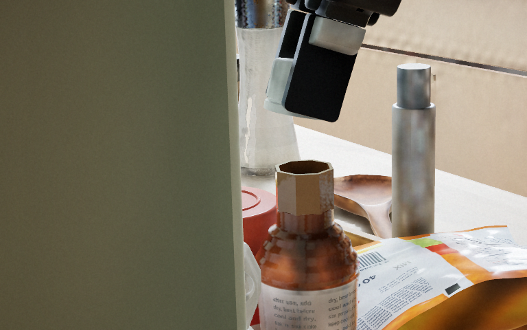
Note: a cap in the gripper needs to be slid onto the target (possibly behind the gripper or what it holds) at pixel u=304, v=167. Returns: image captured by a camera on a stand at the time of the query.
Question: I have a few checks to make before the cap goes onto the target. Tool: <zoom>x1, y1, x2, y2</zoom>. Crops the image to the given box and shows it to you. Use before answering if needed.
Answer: <zoom>220, 70, 360, 210</zoom>
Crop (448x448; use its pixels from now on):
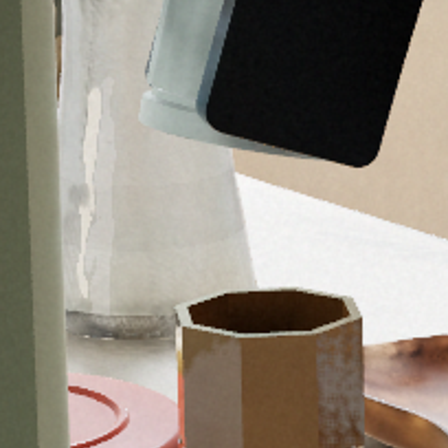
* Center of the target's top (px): (268, 311)
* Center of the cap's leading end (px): (256, 139)
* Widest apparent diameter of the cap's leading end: 239 px
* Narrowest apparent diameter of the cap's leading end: 25 px
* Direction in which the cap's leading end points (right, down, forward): [-0.16, 0.98, 0.15]
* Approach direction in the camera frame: [0.03, 0.96, 0.26]
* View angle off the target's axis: 75°
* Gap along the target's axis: 22.3 mm
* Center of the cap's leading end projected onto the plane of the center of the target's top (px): (260, 315)
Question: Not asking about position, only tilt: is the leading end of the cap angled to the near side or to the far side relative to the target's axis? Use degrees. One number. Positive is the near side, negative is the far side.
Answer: 7
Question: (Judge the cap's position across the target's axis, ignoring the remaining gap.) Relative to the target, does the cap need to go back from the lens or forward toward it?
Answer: Back from the lens, 1.8 mm.
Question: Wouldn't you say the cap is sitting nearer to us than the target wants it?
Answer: Yes
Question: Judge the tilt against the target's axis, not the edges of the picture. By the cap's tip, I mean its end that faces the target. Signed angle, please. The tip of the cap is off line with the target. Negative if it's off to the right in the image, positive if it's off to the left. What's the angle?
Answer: 10°
